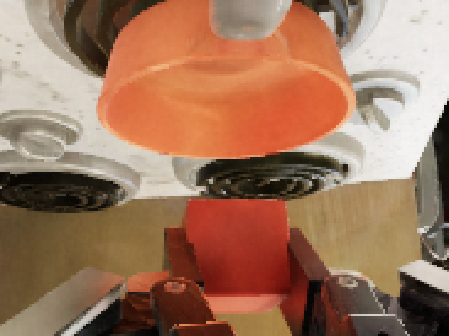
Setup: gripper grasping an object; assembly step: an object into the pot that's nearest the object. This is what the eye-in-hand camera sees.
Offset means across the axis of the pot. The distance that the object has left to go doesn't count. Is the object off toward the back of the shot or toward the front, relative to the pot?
Toward the front

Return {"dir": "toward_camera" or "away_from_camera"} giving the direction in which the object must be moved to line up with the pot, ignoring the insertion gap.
{"dir": "away_from_camera"}

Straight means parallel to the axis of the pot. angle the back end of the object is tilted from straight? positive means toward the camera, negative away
+8°

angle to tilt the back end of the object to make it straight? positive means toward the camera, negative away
-8°
